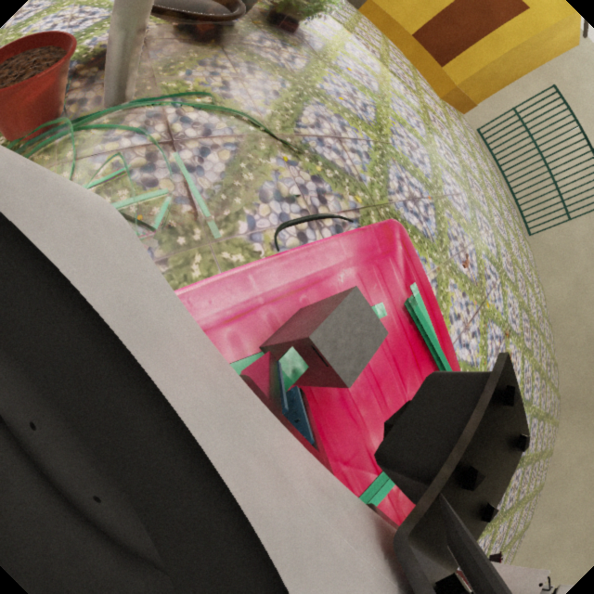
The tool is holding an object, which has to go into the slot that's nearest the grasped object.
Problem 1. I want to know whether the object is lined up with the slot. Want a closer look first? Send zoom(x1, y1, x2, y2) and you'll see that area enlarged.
zoom(260, 300, 360, 400)
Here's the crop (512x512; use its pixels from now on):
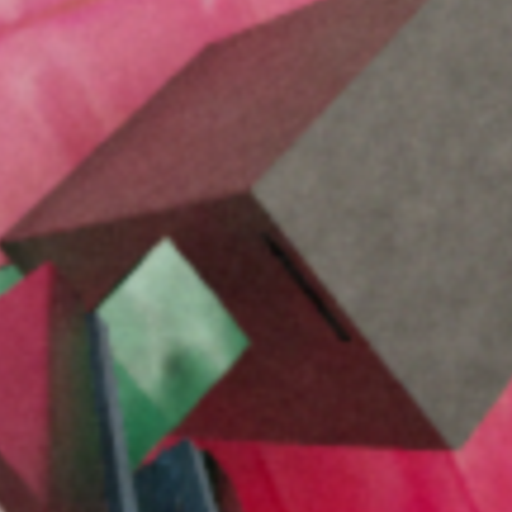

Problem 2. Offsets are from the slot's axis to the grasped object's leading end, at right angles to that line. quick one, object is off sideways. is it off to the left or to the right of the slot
to the left

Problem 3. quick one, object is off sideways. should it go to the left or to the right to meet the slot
to the right
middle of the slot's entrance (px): (306, 288)
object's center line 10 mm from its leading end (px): (151, 352)
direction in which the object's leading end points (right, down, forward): [0.59, -0.54, 0.60]
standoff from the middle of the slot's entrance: 7.4 mm
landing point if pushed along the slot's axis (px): (248, 247)
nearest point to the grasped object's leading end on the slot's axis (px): (265, 333)
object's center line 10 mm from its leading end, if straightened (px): (148, 352)
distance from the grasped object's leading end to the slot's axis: 8.2 mm
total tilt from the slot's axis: 4°
